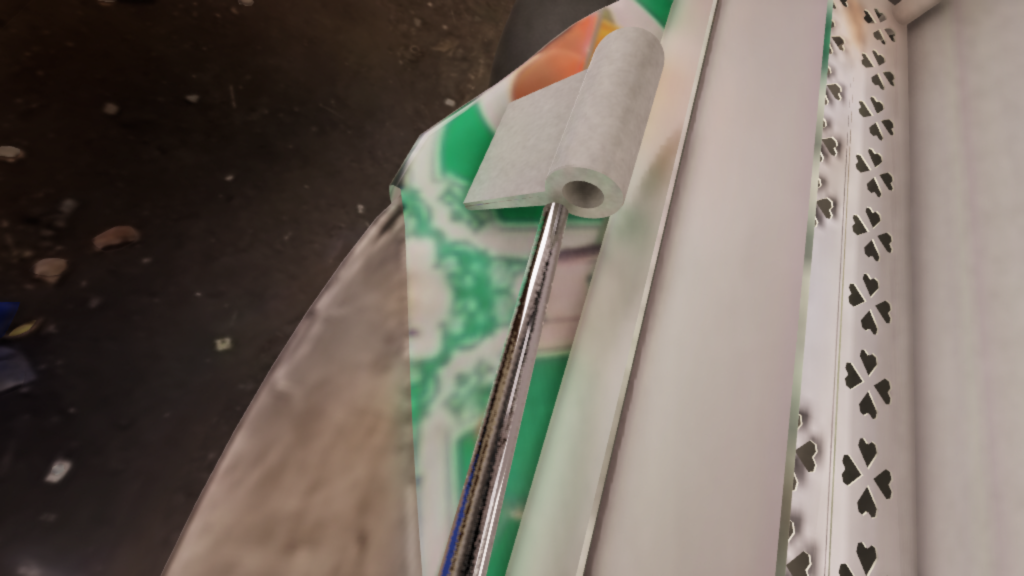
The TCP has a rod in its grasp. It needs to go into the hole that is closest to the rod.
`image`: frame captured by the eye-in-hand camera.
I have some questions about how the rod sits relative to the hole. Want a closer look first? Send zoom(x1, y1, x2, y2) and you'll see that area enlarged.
zoom(480, 140, 640, 300)
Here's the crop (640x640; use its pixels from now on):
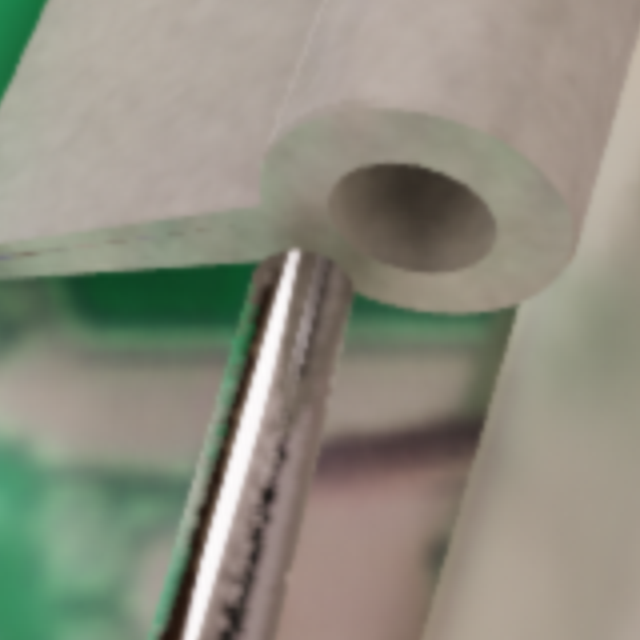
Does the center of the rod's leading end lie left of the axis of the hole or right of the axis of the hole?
left
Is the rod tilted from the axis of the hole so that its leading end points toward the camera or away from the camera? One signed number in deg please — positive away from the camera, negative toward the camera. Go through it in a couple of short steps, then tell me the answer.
If it were straight, the rod would be seen about 59° from end-on
It's seen about 45° from end-on
Its tail end leans 59 - 45 = 14° toward the camera, so its leading end points away from the camera
Answer: 14
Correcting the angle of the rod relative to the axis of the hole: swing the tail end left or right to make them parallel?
left
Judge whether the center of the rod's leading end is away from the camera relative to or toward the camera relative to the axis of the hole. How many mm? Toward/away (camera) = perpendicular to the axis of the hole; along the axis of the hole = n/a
away, 8.3 mm
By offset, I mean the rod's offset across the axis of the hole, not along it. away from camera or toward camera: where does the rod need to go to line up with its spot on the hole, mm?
toward camera, 8.3 mm
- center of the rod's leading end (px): (302, 290)
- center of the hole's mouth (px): (410, 221)
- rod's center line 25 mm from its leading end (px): (229, 572)
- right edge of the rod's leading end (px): (352, 303)
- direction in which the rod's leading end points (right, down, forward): [0.25, -0.83, 0.50]
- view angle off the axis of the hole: 55°
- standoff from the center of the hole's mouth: 2.5 mm
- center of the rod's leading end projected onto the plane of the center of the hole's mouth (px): (312, 262)
